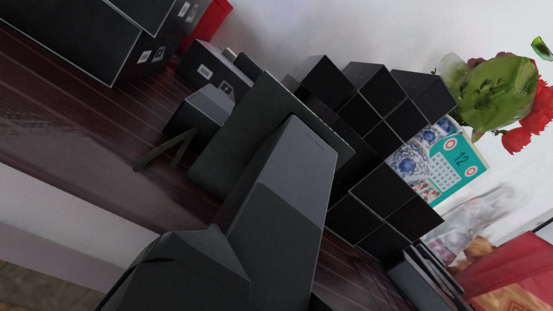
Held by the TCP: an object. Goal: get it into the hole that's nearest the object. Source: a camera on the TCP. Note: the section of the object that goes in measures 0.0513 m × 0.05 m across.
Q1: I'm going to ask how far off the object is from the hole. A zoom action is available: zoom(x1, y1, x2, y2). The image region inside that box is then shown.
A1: zoom(200, 40, 440, 280)
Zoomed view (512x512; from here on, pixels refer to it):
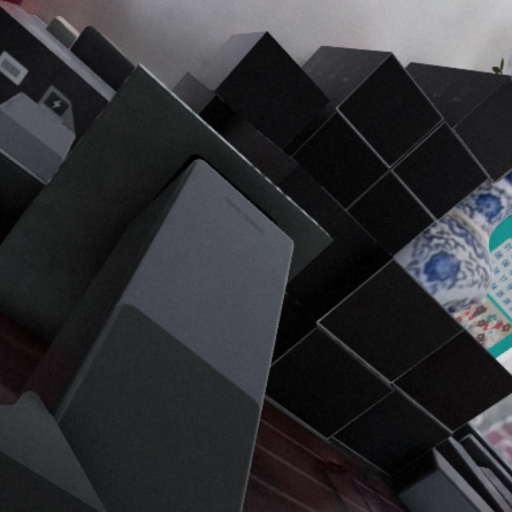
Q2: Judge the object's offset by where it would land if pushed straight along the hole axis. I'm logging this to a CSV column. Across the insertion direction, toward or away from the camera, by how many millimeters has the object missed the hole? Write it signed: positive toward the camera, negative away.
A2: 5
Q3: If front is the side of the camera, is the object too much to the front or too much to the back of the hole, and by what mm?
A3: Too much to the front, 5 mm.
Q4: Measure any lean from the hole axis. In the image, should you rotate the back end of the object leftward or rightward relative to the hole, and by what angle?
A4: Rightward, 26°
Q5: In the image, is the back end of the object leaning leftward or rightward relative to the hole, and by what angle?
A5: Leftward, 26°
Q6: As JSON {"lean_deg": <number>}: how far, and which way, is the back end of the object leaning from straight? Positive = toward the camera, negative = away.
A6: {"lean_deg": -9}
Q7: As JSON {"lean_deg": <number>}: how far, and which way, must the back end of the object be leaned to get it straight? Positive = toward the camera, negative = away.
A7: {"lean_deg": 9}
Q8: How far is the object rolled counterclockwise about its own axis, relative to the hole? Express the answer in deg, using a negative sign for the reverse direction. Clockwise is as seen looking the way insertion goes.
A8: 1
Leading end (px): (208, 230)
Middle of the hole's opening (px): (200, 230)
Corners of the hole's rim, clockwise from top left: (195, 150), (280, 224), (204, 299), (119, 237)
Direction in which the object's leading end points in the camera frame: [0.33, -0.63, 0.70]
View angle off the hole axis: 24°
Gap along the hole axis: 15 mm
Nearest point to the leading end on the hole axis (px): (204, 244)
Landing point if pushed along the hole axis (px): (204, 217)
